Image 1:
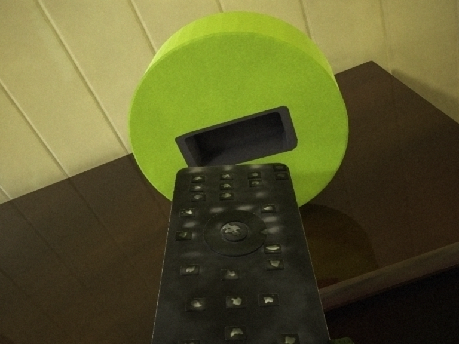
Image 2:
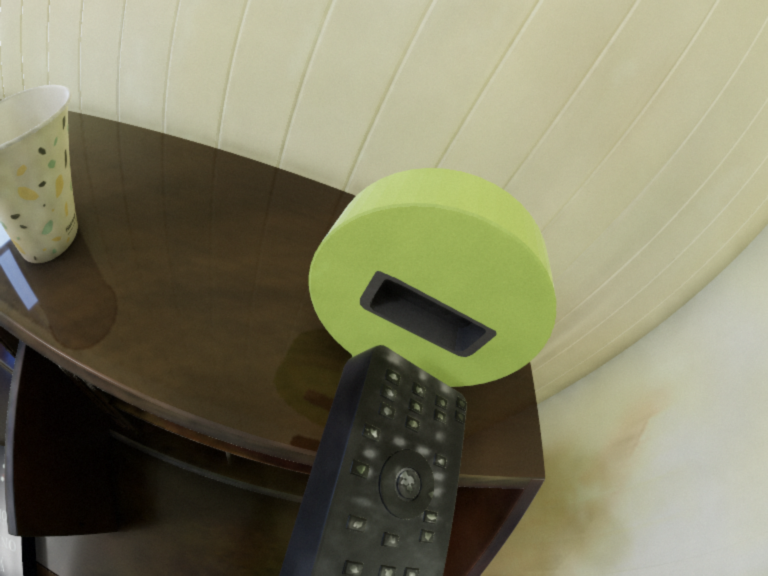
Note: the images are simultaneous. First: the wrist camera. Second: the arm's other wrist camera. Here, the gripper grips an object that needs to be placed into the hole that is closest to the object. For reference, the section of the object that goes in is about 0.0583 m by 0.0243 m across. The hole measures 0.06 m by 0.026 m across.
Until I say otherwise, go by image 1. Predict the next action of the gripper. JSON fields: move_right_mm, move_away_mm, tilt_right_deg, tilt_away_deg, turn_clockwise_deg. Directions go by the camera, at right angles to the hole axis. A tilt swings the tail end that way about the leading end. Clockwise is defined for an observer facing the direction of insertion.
{"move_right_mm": 0.2, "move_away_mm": -1.5, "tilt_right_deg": -4, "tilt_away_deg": 0, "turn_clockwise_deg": -17}
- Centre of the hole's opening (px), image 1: (236, 142)
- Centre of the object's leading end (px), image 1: (233, 180)
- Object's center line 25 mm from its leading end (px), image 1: (234, 212)
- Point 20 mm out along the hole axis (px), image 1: (235, 161)
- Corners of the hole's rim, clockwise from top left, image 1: (183, 137), (278, 110), (290, 147), (199, 170)
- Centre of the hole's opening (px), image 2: (426, 319)
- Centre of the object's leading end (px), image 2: (409, 377)
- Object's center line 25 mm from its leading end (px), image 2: (400, 428)
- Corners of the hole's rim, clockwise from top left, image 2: (386, 277), (488, 330), (460, 353), (366, 307)
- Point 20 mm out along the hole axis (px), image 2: (419, 349)
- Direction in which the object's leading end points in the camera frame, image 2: [0.20, -0.71, 0.67]
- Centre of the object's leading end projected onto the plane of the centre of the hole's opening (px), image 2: (424, 319)
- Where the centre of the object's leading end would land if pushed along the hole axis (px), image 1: (236, 144)
